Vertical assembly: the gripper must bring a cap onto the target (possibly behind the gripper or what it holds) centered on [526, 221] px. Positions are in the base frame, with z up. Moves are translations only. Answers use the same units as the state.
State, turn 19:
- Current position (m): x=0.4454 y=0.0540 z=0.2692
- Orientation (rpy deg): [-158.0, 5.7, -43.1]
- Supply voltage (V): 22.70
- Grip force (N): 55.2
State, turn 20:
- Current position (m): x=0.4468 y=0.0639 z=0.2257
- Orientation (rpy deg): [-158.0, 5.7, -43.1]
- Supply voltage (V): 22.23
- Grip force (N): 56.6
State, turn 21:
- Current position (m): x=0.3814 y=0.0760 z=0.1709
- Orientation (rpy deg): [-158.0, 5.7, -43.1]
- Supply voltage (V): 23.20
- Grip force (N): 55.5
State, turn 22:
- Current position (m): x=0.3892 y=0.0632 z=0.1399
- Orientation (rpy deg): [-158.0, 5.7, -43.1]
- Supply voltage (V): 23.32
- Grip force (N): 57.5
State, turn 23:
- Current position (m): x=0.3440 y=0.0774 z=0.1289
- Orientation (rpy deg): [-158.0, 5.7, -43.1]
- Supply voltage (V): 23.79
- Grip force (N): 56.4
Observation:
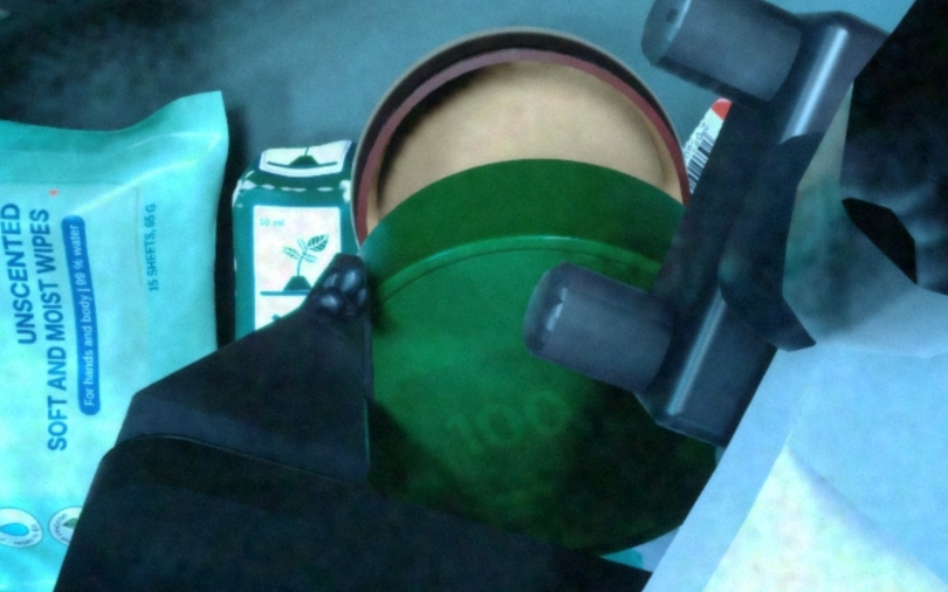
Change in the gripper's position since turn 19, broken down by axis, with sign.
x=-0.1014 y=0.0234 z=-0.1403
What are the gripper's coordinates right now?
x=0.3440 y=0.0774 z=0.1289
